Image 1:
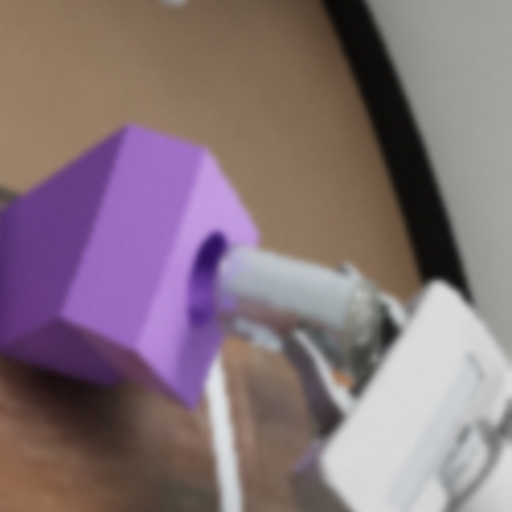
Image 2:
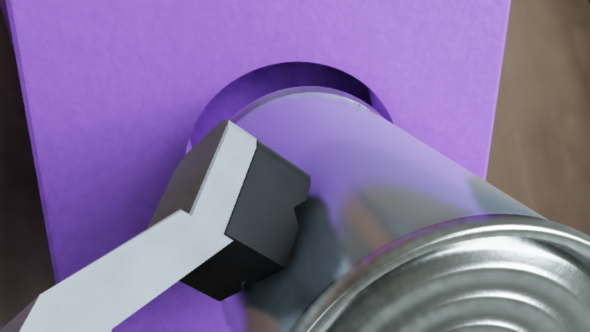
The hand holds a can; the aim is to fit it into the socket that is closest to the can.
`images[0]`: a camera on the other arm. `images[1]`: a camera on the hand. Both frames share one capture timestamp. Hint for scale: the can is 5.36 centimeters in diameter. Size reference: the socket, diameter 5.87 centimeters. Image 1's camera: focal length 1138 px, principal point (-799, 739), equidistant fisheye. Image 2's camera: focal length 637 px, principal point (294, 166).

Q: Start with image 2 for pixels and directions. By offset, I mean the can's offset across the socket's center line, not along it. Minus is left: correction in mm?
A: -1 mm
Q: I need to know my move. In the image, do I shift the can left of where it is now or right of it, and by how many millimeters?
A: Left of it, 1 mm
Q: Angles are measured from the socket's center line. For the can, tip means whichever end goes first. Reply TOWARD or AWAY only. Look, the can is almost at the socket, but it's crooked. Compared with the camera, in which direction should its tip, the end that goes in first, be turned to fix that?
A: TOWARD
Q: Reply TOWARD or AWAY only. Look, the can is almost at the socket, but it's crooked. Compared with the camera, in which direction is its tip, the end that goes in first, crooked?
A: AWAY
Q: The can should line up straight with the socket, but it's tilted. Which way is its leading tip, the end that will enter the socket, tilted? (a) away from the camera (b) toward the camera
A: a
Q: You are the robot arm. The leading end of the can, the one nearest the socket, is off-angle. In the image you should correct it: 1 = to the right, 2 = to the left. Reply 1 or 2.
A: 1
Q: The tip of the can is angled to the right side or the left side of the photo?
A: It is angled to the left side.
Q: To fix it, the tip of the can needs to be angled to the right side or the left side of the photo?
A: It needs to be angled to the right side.
